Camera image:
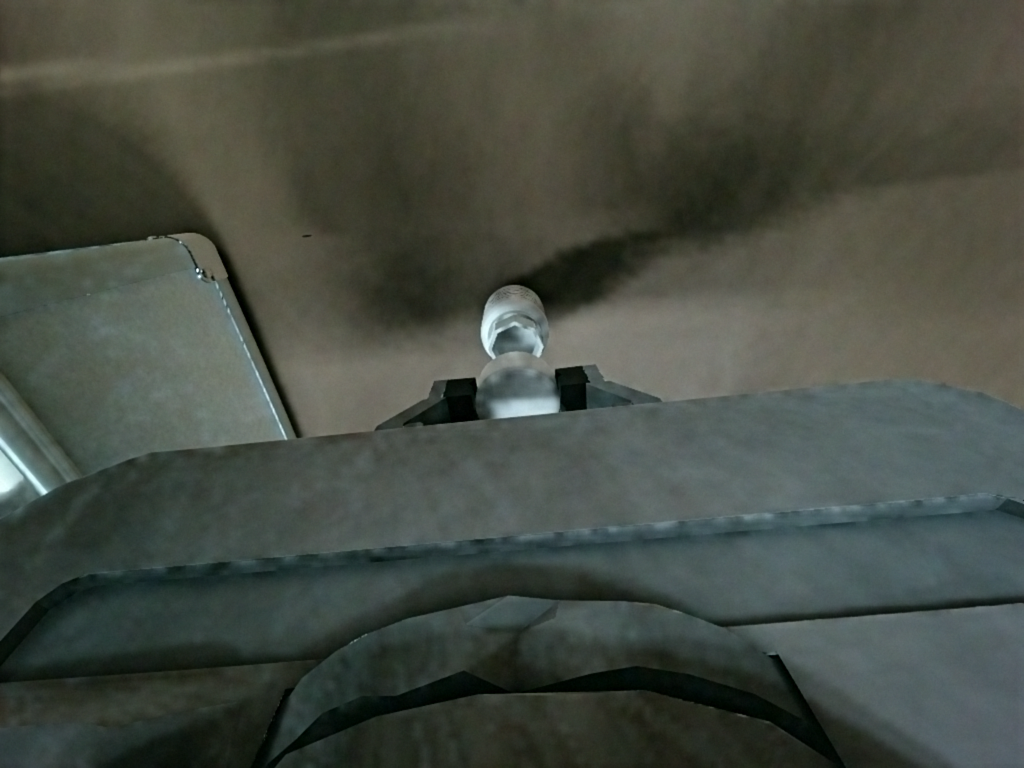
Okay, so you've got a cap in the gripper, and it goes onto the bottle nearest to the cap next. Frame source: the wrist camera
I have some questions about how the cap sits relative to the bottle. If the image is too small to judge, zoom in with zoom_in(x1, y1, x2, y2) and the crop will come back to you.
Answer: zoom_in(440, 270, 620, 450)
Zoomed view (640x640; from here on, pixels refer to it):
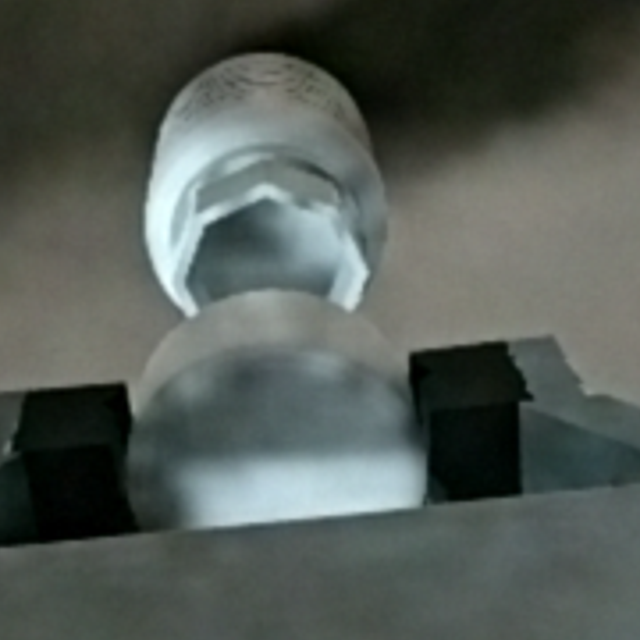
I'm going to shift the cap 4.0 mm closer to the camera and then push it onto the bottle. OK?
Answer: Yes. It's already straight, so go ahead.
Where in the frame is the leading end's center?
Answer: (274, 418)
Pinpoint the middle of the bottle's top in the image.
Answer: (269, 278)
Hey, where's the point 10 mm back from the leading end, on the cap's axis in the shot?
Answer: (275, 463)
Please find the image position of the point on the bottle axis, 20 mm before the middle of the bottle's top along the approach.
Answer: (271, 345)
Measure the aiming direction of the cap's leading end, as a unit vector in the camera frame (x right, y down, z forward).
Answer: [0.00, -0.44, 0.90]
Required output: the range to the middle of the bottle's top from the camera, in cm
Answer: 17.1 cm
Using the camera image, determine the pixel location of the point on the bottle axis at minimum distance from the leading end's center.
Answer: (273, 384)
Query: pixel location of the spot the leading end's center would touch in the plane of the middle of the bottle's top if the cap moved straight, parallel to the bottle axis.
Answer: (270, 308)
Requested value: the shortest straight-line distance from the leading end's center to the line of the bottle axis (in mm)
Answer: 4.0 mm
